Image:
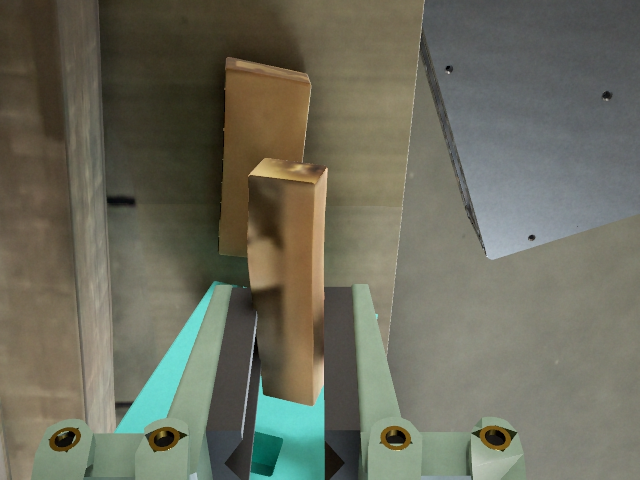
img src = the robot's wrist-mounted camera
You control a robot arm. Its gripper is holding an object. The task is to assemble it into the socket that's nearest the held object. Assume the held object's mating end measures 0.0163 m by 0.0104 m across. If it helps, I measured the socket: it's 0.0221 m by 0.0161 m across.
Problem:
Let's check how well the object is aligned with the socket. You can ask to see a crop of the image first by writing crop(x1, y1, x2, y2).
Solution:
crop(150, 140, 490, 480)
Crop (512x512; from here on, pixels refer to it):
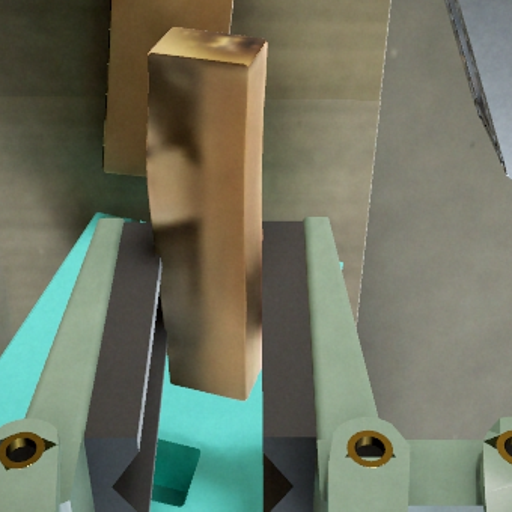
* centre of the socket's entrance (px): (141, 464)
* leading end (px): (216, 376)
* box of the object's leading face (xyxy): [167, 348, 265, 406]
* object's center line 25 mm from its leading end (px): (212, 277)
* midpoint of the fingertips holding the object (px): (214, 273)
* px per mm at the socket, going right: 4.9
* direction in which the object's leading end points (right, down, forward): [0.01, 0.84, 0.54]
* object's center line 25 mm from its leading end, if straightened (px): (227, 273)
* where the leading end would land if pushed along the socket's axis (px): (207, 467)
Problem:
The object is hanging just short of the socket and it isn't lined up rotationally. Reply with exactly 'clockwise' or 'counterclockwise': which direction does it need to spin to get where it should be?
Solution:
counterclockwise
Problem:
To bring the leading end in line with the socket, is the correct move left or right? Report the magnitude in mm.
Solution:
13.5 mm left
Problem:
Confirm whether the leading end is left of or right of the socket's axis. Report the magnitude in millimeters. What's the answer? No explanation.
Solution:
13.5 mm right
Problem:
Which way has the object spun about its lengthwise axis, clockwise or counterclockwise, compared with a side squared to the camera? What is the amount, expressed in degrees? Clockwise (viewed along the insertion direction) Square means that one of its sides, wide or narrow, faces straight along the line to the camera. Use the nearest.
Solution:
23° clockwise
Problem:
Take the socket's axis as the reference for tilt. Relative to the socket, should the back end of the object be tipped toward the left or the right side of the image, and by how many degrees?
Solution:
Toward the right side, 6 degrees
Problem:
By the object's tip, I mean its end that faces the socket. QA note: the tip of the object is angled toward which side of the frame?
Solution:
Right
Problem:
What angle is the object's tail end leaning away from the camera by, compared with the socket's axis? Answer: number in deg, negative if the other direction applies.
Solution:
-3
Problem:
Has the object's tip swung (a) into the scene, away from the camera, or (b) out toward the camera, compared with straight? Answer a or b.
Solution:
a
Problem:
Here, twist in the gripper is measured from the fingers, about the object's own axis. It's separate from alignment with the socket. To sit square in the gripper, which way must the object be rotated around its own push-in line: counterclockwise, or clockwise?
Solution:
It must be rotated counterclockwise, by 20 degrees.
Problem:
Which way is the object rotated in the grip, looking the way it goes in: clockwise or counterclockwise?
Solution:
clockwise
